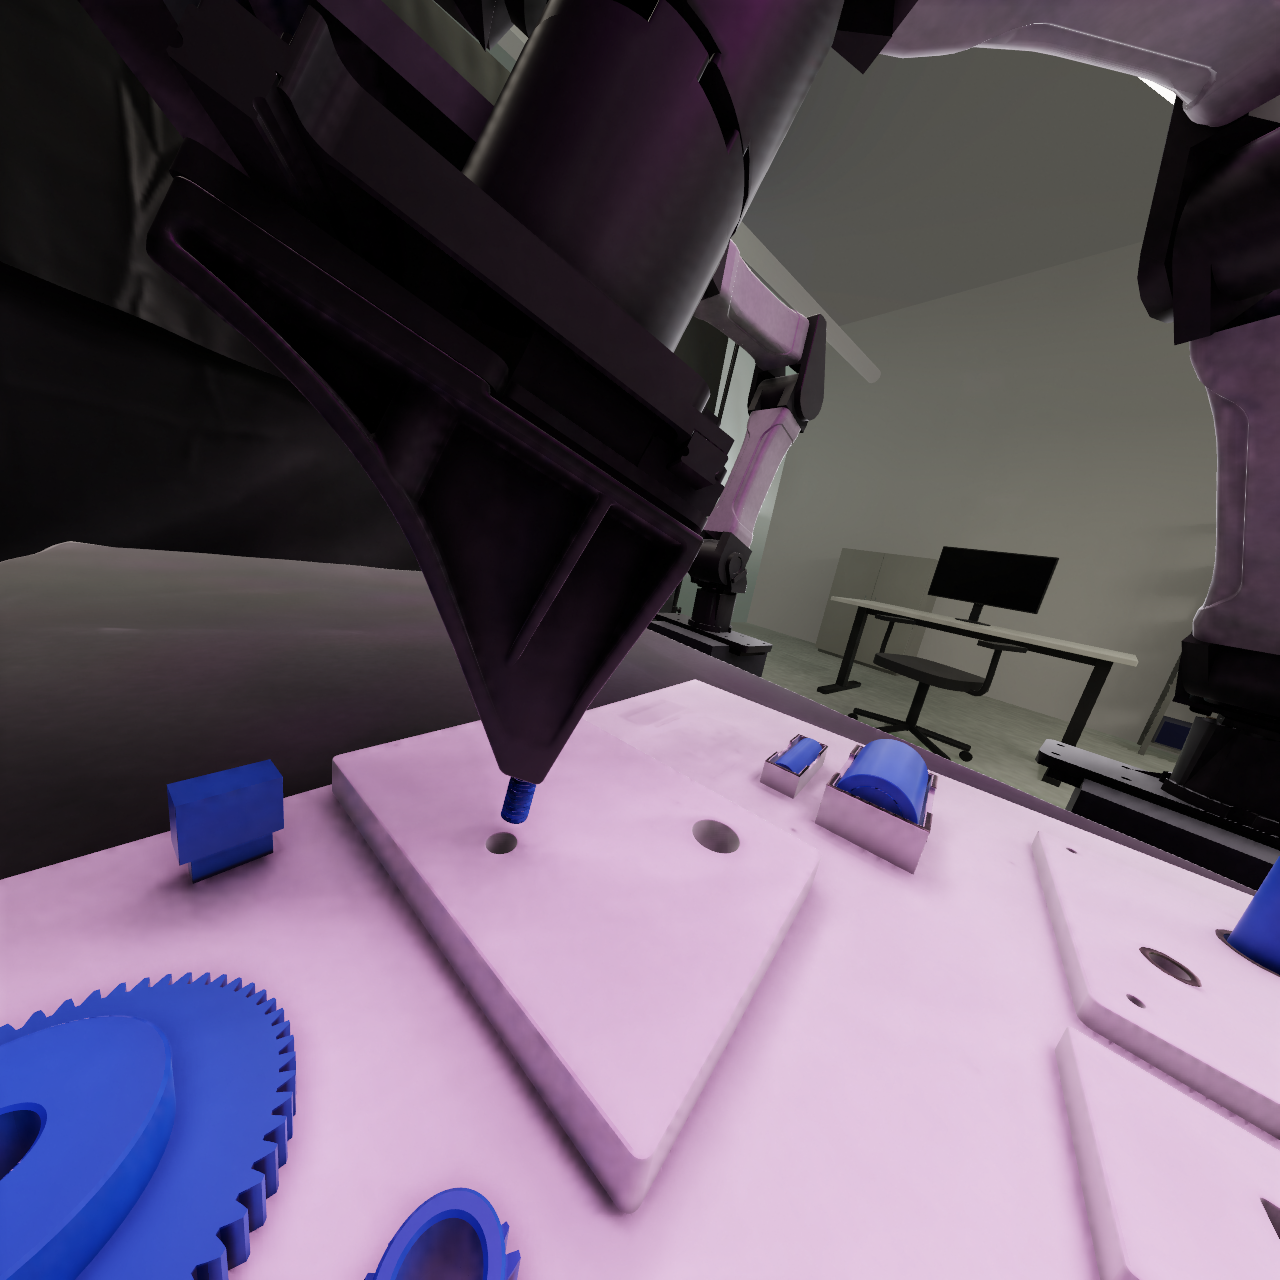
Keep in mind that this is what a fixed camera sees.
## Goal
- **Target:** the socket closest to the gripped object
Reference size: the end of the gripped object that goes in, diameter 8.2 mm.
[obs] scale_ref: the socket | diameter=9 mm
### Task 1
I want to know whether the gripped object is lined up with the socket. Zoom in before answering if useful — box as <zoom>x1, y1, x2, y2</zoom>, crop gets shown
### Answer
<zoom>440, 770, 540, 870</zoom>
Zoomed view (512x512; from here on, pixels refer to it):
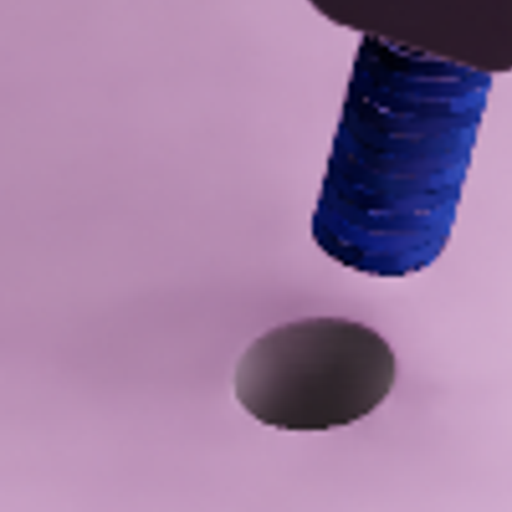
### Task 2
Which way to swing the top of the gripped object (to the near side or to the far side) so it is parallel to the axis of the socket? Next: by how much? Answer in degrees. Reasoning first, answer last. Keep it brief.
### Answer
If it were straight, the gripped object would be seen about 53° from end-on
It's seen about 54° from end-on
Its top leans 54 - 53 = 1° to the far side, so its lower end points to the near side
Final answer: near side, 1°
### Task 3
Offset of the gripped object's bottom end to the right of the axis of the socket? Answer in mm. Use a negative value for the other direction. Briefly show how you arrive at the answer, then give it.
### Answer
Lower end at [378, 236], socket at [315, 369]
Gap along the axis ≈ 8.1 mm
Pushed straight in, it lands at [365, 351]
Its miss has a component of 47.4 px right
Scale that way ≈ 17.25 px/mm
Offset = 47.4 / 17.25 = 2.7 mm
Final answer: 2.7
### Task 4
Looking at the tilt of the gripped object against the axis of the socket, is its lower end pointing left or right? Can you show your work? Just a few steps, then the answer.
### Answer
Lower end at [378, 236]
10 mm back along its center line: [419, 91]
If it were straight, that would be at [396, 90]
The difference has a component of 23.4 px right
At about 17.49 px/mm, that's 23.4 / 17.49 = 1.3 mm
Its top leans asin(1.3 / 10) = 7° that way, so its lower end points left
Final answer: left
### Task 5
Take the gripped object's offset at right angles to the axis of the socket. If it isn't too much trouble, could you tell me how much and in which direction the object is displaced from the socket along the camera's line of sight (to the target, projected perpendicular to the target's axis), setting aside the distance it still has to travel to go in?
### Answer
1.5 mm away from the camera
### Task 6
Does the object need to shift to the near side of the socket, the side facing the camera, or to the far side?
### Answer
near
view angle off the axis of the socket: 50°
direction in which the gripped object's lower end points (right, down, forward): [-0.30, 0.94, 0.18]
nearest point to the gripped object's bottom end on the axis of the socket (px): [328, 253]
